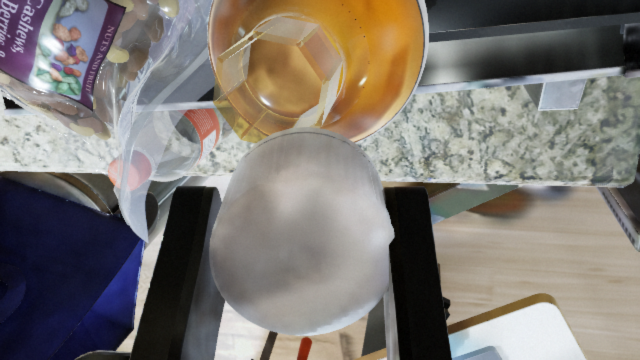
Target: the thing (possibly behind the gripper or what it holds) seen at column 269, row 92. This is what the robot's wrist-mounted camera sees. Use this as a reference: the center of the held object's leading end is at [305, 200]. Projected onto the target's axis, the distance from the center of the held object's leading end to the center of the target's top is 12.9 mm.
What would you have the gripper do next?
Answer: Tilt the held object's back end 10° to the left and 2° toward the bottom of the picture, pivoting on its leading end. Move the held object 10 mm to the left and 18 mm toward the top of the picture. Then slide it straight on.
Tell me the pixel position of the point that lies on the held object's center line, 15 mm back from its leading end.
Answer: [301, 236]
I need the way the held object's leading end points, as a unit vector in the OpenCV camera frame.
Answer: [0.02, -0.37, 0.93]
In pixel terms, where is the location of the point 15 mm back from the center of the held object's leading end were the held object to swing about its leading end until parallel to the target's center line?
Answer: [287, 238]
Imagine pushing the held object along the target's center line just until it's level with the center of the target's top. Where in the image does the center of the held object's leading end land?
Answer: [317, 174]
